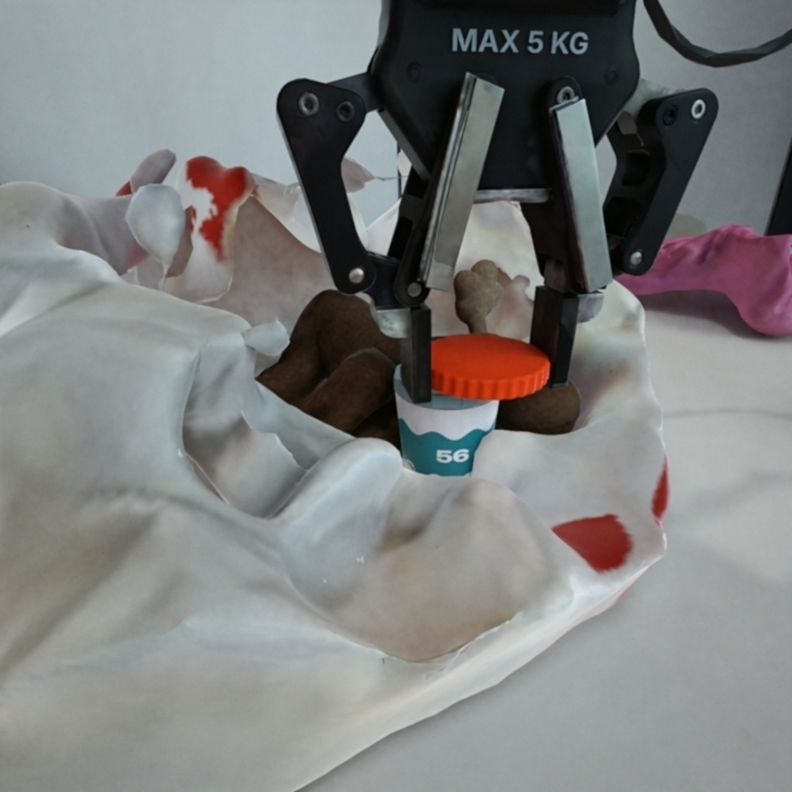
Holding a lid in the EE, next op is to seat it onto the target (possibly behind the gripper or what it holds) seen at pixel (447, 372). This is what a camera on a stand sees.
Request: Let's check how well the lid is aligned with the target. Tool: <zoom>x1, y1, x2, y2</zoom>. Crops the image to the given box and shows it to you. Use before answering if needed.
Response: <zoom>270, 240, 600, 570</zoom>
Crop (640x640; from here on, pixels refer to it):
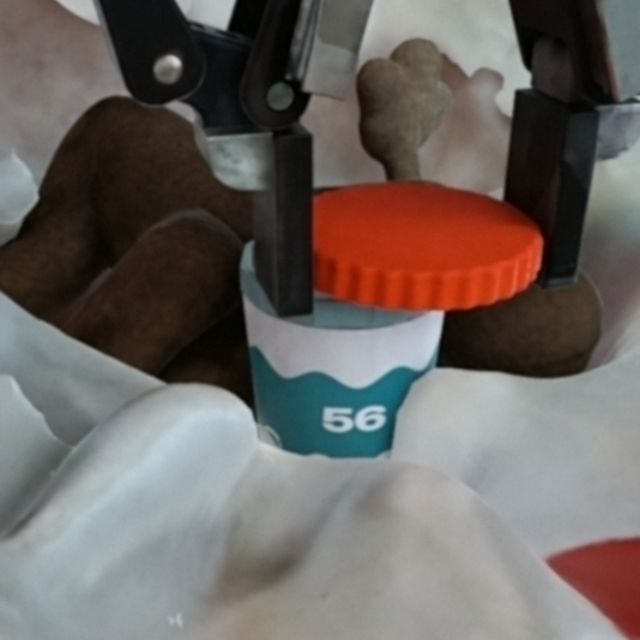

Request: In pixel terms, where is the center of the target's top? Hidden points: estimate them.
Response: (344, 256)

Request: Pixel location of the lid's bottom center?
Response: (408, 258)

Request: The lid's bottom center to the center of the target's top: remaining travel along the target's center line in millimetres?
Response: 4.2 mm

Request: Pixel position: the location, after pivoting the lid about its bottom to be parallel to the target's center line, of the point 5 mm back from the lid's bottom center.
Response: (409, 235)

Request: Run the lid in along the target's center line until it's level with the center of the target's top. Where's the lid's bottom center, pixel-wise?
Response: (407, 276)

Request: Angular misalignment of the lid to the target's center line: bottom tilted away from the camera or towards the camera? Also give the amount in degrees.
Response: towards, 1°

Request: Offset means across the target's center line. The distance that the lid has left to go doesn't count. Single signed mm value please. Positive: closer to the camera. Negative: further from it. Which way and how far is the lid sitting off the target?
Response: 9.4

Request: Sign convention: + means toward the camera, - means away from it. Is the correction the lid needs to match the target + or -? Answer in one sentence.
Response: The correction is -.

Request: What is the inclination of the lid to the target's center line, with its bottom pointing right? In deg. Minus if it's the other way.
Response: 0

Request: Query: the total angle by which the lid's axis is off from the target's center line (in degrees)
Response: 1°
